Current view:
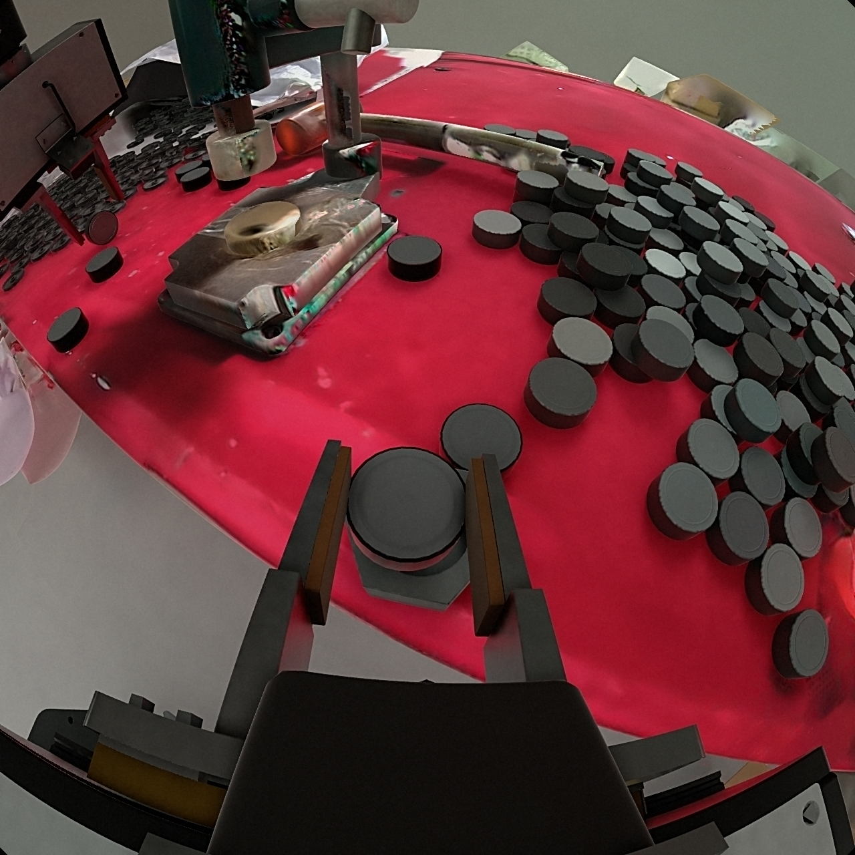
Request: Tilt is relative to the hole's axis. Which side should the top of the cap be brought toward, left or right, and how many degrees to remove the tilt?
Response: Left, 4°

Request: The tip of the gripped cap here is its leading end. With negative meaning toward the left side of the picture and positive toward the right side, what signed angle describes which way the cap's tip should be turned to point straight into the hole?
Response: +4°

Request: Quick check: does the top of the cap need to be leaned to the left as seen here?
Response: Yes.

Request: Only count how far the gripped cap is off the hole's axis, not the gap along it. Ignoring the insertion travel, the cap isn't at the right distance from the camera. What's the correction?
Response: Move it farther from the camera.

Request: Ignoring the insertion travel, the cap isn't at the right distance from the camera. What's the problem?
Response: It's too close to the camera.

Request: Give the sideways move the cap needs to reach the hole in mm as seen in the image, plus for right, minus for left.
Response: +5.0 mm

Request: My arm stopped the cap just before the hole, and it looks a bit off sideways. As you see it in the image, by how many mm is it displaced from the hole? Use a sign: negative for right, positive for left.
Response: +5.0 mm
